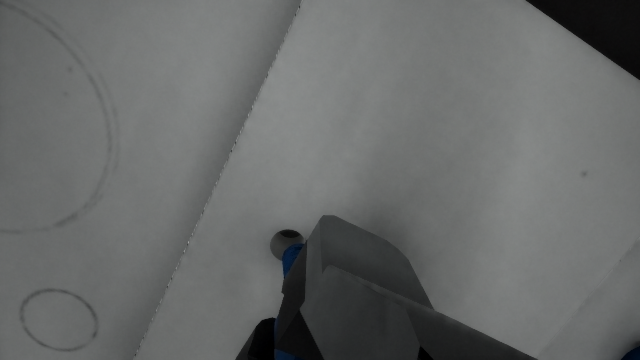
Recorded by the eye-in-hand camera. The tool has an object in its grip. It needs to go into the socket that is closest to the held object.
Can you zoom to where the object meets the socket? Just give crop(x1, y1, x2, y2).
crop(240, 190, 350, 300)
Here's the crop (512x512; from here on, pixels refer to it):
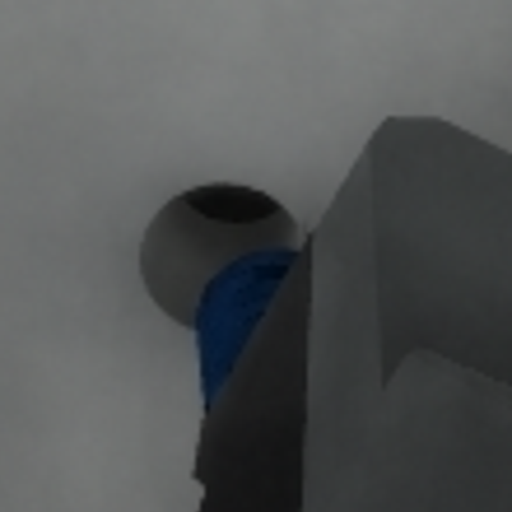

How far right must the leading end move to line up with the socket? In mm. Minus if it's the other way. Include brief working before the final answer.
Leading end at (271, 308), socket at (223, 261)
Gap along the axis ≈ 2.4 mm
Pushed straight in, it lands at (273, 287)
Its miss has a component of 52.0 px right
Scale that way ≈ 18.11 px/mm
Offset = 52.0 / 18.11 = 2.9 mm
=> -2.9

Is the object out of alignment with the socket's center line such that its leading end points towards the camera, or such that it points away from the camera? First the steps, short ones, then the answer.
Leading end at (271, 308)
10 mm back along its center line: (291, 437)
If it were straight, that would be at (265, 415)
The difference has a component of 21.8 px away from the camera
At about 18.66 px/mm, that's 21.8 / 18.66 = 1.2 mm
Its tail end leans asin(1.2 / 10) = 7° that way, so its leading end points towards the camera
=> Towards

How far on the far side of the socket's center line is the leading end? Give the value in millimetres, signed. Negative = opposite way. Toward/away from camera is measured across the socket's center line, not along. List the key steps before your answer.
Leading end at (271, 308), socket at (223, 261)
Gap along the axis ≈ 2.4 mm
Pushed straight in, it lands at (273, 287)
Its miss has a component of 21.8 px away from the camera
Scale that way ≈ 16.4 px/mm
Offset = 21.8 / 16.4 = 1.3 mm
=> 1.3

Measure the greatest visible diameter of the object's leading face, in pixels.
154 px

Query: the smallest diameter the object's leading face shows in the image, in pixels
125 px

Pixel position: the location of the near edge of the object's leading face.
(280, 242)

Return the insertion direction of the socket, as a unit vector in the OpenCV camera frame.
[-0.04, -0.26, 0.97]

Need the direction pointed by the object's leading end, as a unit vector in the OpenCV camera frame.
[-0.16, -0.38, 0.91]

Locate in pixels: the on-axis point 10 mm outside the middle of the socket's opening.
(210, 358)

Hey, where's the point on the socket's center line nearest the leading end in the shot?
(220, 282)
